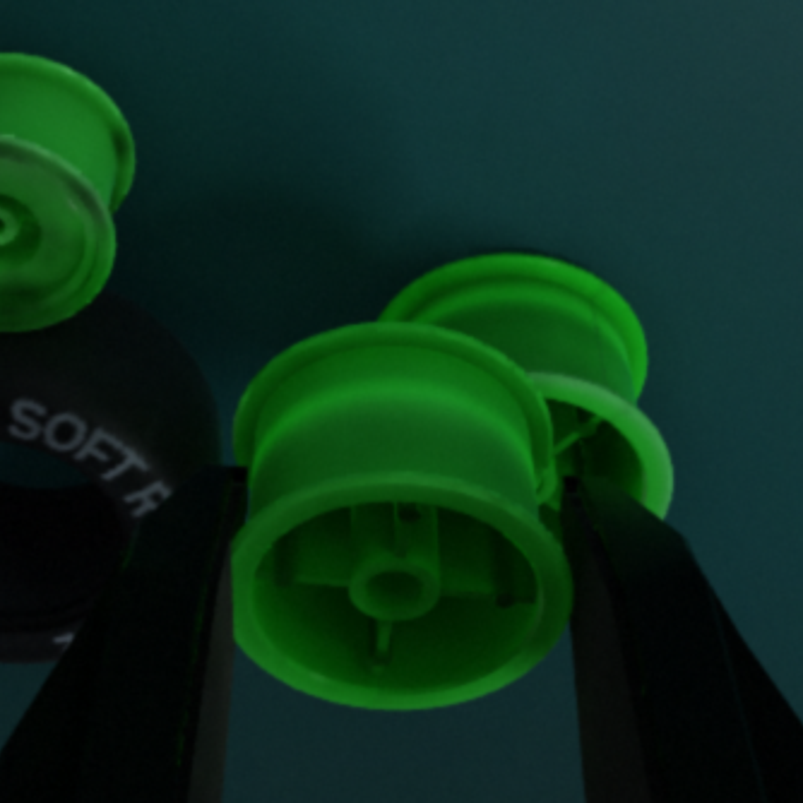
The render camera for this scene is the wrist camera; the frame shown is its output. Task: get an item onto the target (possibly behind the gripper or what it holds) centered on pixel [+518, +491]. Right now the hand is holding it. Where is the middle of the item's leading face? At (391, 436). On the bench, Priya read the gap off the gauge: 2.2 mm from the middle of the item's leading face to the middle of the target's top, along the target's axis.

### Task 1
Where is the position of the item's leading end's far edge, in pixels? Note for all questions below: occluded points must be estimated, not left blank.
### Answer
(400, 543)

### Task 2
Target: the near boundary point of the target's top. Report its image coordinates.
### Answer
(515, 374)

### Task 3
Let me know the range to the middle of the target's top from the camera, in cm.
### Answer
18.4 cm

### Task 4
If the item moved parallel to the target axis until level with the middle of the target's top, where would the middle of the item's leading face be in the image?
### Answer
(391, 422)

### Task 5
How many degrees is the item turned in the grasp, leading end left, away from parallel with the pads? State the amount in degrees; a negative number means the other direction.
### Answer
0

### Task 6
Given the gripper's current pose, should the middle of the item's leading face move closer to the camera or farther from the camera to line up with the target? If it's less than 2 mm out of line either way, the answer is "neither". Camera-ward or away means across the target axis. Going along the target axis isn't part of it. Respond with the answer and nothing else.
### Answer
farther

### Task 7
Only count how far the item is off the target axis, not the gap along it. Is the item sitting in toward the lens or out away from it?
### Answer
in

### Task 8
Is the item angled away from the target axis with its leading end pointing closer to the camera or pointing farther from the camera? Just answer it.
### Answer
closer

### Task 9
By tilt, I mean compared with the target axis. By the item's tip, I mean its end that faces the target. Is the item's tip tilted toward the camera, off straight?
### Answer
Yes.
